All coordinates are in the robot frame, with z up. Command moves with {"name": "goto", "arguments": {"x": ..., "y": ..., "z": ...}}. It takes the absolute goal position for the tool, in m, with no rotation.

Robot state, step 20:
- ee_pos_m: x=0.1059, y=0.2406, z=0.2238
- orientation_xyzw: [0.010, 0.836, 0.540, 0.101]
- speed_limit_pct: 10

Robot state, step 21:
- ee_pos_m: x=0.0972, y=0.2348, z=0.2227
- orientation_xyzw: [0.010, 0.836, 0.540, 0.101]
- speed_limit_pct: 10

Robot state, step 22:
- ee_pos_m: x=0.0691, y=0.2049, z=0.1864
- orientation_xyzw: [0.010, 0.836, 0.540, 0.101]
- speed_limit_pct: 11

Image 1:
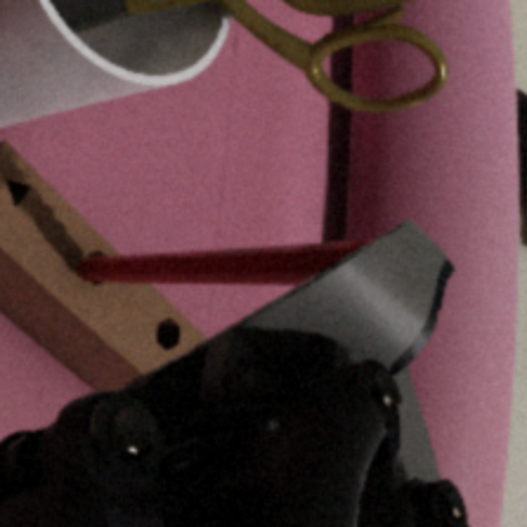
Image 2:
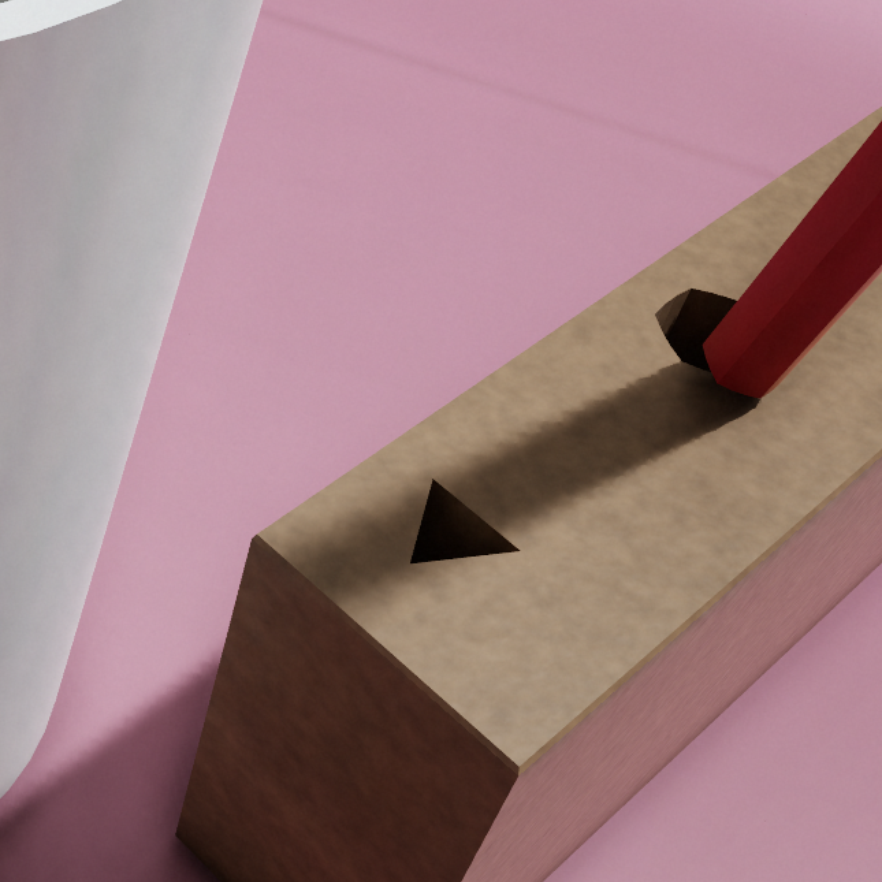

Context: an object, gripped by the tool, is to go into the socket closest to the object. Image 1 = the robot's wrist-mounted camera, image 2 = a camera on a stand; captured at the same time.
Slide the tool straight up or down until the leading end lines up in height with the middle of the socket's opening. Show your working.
Now at x=0.0691, y=0.2049, z=0.1864
Move by x=0.0000, y=0.0000, z=-0.0033
x: 0.0691 + 0.0000 = 0.0691
y: 0.2049 + 0.0000 = 0.2049
z: 0.1864 - 0.0033 = 0.1831
Answer: {"name": "goto", "arguments": {"x": 0.0691, "y": 0.2049, "z": 0.1831}}
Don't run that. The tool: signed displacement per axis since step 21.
x=-0.0281, y=-0.0299, z=-0.0363
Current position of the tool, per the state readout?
x=0.0691, y=0.2049, z=0.1864
